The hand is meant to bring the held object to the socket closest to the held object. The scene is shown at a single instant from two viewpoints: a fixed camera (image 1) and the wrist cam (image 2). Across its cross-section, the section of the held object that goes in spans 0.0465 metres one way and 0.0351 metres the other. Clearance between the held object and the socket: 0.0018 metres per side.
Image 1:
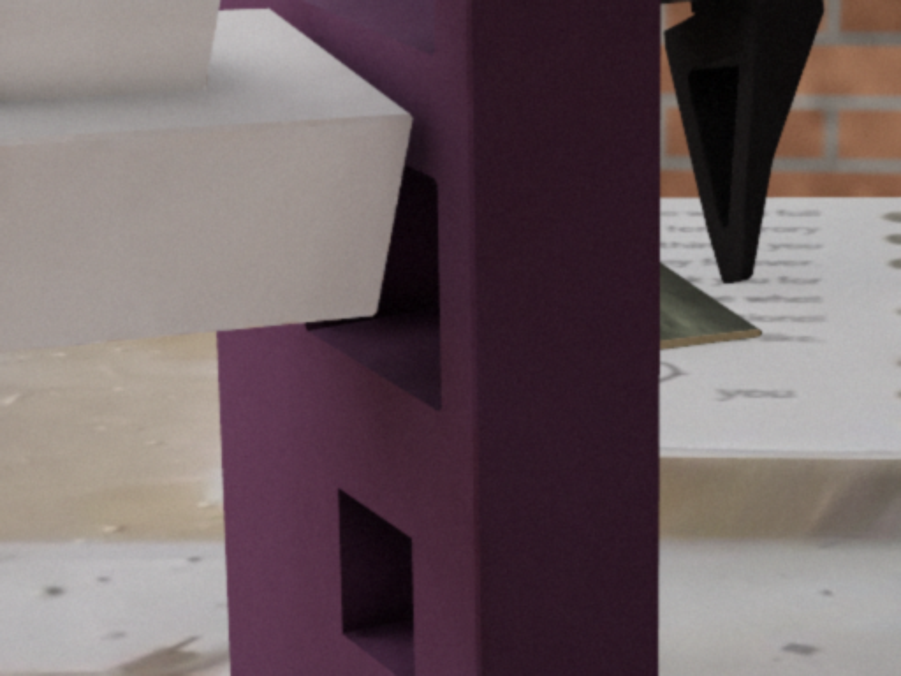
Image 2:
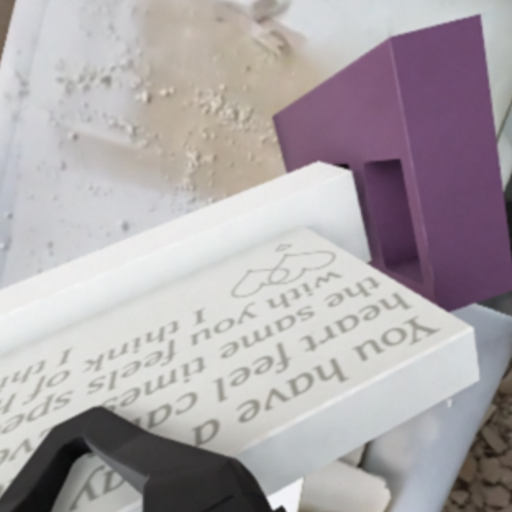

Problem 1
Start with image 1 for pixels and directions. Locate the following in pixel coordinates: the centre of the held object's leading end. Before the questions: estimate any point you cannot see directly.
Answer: (323, 159)
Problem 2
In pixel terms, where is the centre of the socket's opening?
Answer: (367, 258)
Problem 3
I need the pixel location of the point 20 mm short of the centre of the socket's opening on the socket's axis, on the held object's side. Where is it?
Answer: (257, 277)
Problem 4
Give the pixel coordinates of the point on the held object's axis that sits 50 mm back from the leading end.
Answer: (48, 178)
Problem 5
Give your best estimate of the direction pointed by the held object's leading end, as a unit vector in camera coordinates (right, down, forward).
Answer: [0.83, -0.09, 0.55]
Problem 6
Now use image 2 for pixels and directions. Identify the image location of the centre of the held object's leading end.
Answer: (345, 210)
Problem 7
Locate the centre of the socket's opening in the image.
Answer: (346, 211)
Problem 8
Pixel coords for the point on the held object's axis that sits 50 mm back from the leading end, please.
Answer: (255, 249)
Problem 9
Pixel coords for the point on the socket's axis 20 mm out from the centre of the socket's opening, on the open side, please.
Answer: (312, 222)
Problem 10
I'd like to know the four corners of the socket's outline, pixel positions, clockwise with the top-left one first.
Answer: (325, 165), (348, 163), (370, 261), (345, 251)
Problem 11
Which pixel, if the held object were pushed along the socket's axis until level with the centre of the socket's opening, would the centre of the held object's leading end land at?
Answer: (356, 206)
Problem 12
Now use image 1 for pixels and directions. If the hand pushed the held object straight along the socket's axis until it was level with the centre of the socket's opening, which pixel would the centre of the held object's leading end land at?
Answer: (355, 154)
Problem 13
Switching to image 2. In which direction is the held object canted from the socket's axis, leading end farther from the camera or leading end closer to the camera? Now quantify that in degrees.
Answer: farther, 5.0°
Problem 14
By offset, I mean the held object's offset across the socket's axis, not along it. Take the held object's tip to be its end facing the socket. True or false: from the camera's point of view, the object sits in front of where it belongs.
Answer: True
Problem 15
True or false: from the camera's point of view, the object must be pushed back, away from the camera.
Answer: True
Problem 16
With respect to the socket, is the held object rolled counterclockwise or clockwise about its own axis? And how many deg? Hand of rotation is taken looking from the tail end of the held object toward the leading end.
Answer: clockwise, 11.1°
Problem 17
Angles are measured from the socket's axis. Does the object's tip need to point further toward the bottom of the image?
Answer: Yes
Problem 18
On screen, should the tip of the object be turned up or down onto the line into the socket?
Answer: down
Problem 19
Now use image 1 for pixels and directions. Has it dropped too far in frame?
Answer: No
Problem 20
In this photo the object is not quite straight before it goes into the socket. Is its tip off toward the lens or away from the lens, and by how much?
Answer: Away from the lens, 6.8°
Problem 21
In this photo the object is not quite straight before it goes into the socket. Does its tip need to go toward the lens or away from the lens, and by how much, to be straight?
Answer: Toward the lens, 6.8°
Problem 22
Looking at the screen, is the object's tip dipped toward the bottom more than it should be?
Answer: Yes
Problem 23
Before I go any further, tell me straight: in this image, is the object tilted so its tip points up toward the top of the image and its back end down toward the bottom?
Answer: No
